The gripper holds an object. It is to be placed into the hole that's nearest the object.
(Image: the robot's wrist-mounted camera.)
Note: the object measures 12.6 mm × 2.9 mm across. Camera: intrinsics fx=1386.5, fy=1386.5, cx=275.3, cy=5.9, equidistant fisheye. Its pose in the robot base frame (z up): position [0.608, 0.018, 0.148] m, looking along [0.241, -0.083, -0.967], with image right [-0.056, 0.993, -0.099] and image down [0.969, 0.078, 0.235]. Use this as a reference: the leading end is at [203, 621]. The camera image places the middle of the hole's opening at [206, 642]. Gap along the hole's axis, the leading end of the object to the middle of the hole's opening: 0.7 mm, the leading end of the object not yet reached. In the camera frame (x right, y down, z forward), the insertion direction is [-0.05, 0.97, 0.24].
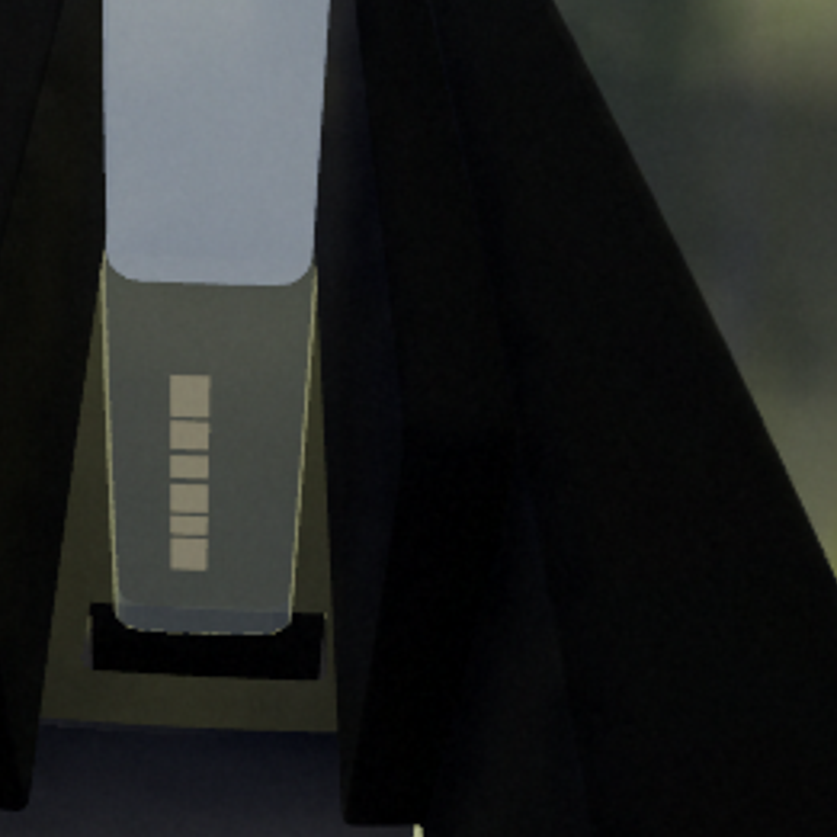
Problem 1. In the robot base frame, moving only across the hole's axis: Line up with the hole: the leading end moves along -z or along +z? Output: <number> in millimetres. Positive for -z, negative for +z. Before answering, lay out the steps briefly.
Move right ≈ 0.3 mm, along [0.00, 0.99, -0.12]
Move farther from the camera ≈ -1.6 mm, along [0.00, -0.12, -0.99]
z: 0.3 × -0.12 + -1.6 × -0.99 = 1.5 mm
Answer: -1.5

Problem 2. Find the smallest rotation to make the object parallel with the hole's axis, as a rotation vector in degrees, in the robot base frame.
[0, -11, 1]

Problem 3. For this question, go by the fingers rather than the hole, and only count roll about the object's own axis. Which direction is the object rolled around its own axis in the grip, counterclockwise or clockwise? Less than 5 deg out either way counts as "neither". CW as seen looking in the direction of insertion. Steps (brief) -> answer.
Across its leading end, its midline runs from [118, 617] to [288, 623]
Square in the fingers, that would run from [118, 617] to [288, 623]
So it's rolled about 0°
Answer: neither

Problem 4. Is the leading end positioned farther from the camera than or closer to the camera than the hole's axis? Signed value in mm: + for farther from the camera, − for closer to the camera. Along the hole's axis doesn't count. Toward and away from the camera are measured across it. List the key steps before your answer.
Leading end at [203, 621], hole at [206, 642]
Gap along the axis ≈ 0.7 mm
Pushed straight in, it lands at [202, 628]
Its miss has a component of 13.4 px farther from the camera
Scale that way ≈ 8.57 px/mm
Offset = 13.4 / 8.57 = 1.6 mm
Answer: +1.6

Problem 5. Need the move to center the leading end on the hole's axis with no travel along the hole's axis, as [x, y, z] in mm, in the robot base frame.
[0.0, 0.4, 1.5]

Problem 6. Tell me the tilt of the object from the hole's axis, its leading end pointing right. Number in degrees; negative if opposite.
+1

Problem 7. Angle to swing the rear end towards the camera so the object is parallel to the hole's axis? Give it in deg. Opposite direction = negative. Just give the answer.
-11

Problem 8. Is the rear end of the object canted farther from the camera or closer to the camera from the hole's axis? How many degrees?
closer, 11 deg

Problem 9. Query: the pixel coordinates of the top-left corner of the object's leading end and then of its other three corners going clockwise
[119, 603], [288, 609], [288, 638], [116, 632]

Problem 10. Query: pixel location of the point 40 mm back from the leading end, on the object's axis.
[211, 158]

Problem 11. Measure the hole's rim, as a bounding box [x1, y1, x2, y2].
[79, 602, 329, 681]

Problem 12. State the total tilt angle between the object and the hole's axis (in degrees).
11 deg

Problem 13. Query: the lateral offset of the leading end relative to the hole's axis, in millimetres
1.6 mm
